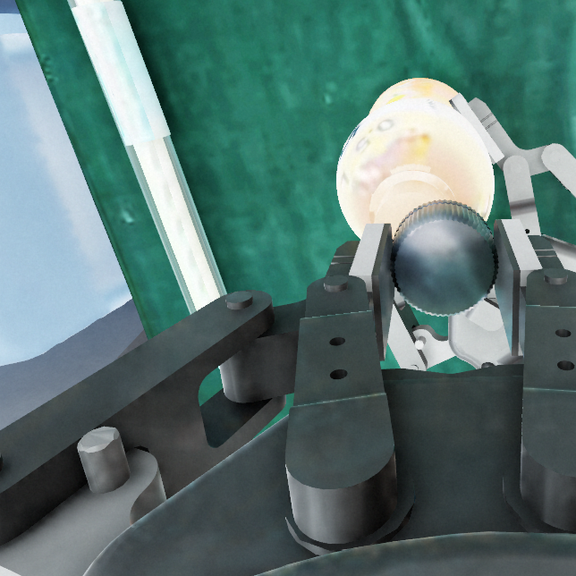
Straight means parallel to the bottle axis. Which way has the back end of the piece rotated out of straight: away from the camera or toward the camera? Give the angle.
Toward the camera, 4.2°
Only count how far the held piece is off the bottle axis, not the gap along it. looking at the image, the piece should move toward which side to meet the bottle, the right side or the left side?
the left side
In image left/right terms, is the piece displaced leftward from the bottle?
No
